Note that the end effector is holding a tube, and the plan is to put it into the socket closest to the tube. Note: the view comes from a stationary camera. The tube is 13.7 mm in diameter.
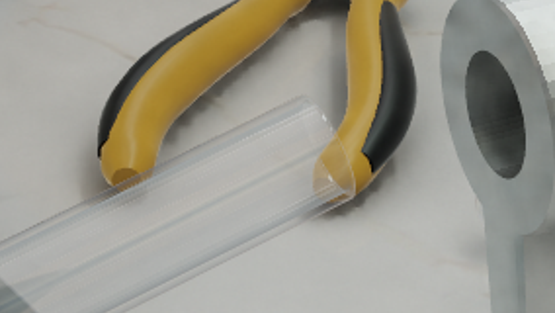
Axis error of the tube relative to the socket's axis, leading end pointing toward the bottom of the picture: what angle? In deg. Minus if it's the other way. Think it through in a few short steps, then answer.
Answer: Leading end at [327, 146]
30 mm back along its center line: [100, 258]
If it were straight, that would be at [85, 205]
The difference has a component of 55.6 px toward the bottom of the picture
At about 8.76 px/mm, that's 55.6 / 8.76 = 6.3 mm
Its tail end leans asin(6.3 / 30) = 12° that way, so its leading end points toward the top of the picture
Answer: -12
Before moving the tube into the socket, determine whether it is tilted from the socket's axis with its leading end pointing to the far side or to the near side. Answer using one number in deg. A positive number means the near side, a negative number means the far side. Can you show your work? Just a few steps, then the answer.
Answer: If it were straight, the tube would be seen about 71° from end-on
It's seen about 76° from end-on
Its tail end leans 76 - 71 = 5° to the far side, so its leading end points to the near side
Answer: 5
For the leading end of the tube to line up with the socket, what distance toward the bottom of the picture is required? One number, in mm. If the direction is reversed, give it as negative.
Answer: 1.1
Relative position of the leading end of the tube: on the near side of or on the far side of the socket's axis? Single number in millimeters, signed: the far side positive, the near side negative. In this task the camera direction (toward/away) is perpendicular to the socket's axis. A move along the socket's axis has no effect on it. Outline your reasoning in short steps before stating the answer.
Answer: Leading end at [327, 146], socket at [494, 115]
Gap along the axis ≈ 19.8 mm
Pushed straight in, it lands at [476, 110]
Its miss has a component of 17.2 px to the far side
Scale that way ≈ 3.3 px/mm
Offset = 17.2 / 3.3 = 5.2 mm
Answer: 5.2
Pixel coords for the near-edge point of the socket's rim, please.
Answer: [521, 108]
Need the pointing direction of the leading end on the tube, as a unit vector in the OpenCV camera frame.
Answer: [0.85, -0.44, 0.30]
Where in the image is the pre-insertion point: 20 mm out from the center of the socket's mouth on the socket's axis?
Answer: [343, 152]
